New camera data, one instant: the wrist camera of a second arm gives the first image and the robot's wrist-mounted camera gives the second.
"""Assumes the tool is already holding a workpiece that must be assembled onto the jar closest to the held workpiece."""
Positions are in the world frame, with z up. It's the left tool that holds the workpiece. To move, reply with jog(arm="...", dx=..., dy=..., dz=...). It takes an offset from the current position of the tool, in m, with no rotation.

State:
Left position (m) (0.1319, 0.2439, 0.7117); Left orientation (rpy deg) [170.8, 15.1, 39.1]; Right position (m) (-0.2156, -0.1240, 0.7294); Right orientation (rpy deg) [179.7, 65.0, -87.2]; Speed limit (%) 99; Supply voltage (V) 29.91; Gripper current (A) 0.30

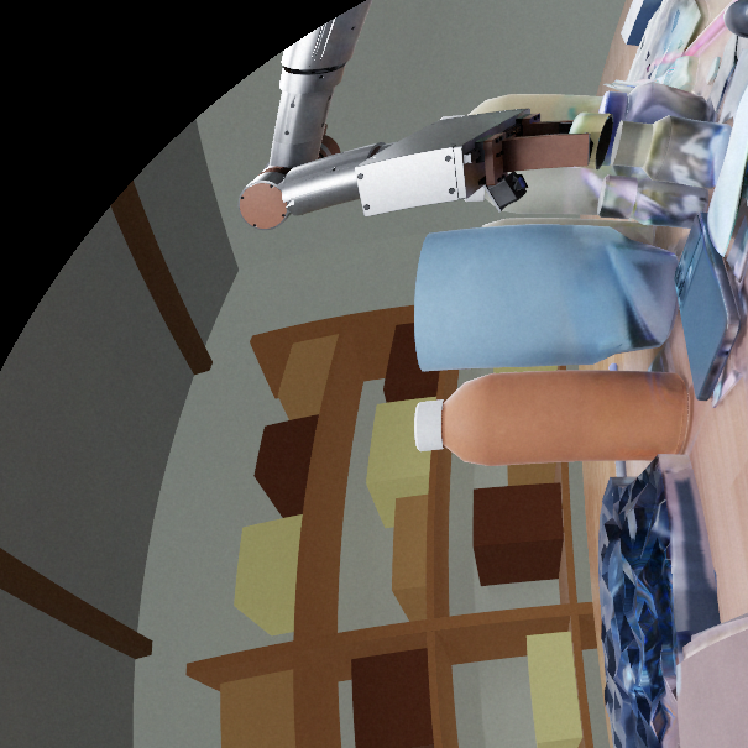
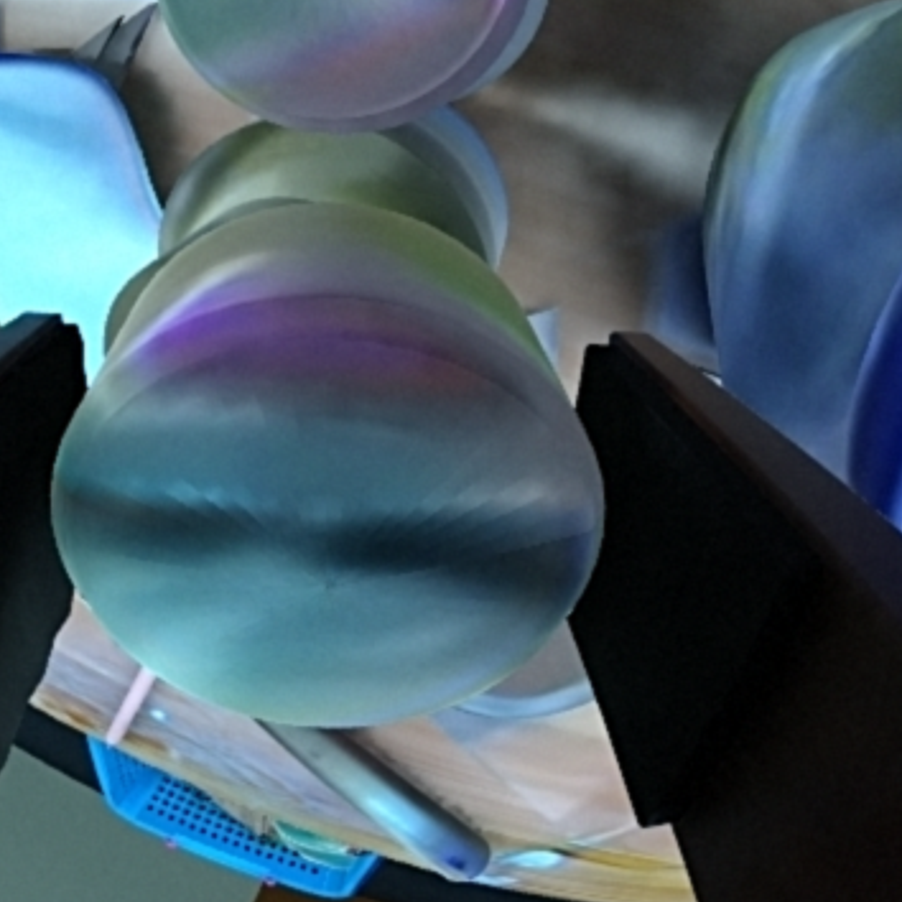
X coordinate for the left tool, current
0.1319 m
